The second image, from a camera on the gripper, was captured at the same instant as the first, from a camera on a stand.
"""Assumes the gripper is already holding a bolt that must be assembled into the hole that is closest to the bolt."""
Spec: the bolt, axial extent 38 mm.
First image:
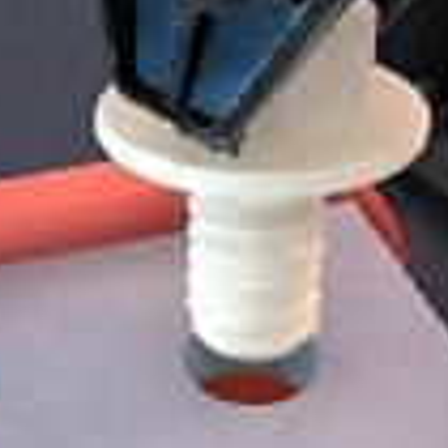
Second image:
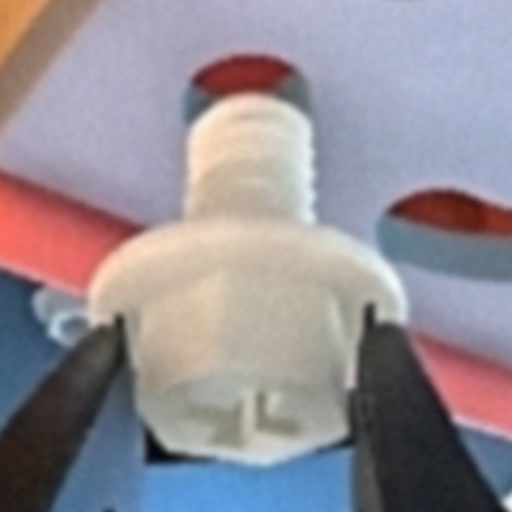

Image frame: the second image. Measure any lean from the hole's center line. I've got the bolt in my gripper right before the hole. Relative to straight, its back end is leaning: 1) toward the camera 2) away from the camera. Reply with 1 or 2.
2
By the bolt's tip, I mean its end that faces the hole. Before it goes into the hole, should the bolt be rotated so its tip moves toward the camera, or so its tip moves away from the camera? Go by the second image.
It should be rotated so its tip moves away from the camera.
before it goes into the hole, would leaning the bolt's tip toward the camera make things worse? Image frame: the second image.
yes
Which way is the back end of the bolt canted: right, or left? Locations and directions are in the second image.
It's canted left.
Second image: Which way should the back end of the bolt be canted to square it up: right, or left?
It should be canted right.
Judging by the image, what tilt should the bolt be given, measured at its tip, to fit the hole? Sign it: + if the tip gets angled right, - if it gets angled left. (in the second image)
-7°
